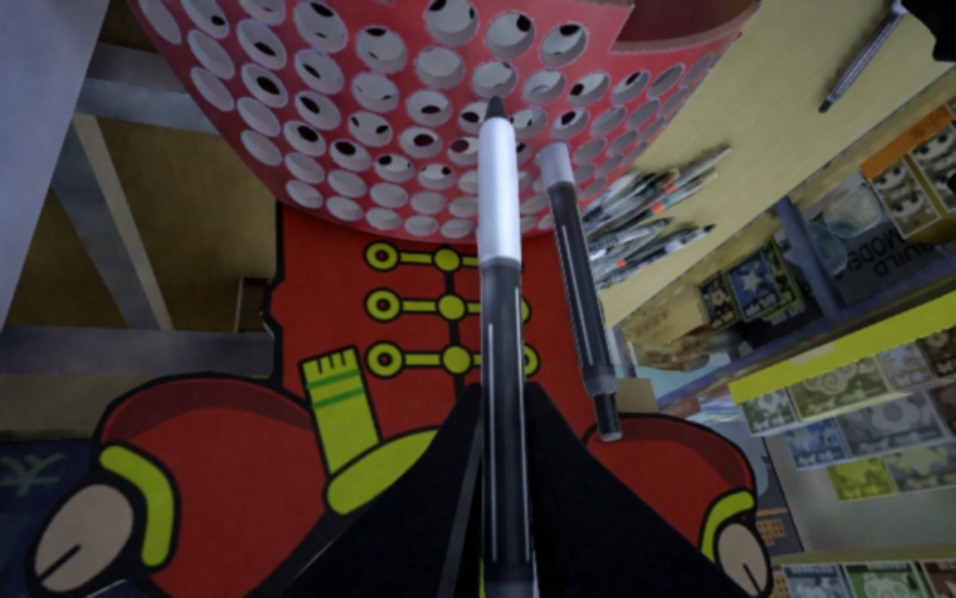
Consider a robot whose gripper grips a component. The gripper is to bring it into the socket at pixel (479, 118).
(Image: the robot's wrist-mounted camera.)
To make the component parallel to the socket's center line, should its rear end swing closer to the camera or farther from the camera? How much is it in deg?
closer, 1°

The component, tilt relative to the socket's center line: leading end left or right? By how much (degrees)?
right, 6°

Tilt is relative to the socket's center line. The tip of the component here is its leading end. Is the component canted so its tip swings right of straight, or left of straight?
Right

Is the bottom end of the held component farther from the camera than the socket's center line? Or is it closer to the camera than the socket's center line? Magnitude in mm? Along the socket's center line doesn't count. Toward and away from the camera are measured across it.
closer, 9.2 mm
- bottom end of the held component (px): (495, 98)
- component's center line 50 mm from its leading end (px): (499, 241)
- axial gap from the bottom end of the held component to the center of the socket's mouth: 2.9 mm
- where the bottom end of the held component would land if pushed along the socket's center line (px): (494, 91)
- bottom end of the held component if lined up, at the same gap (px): (480, 125)
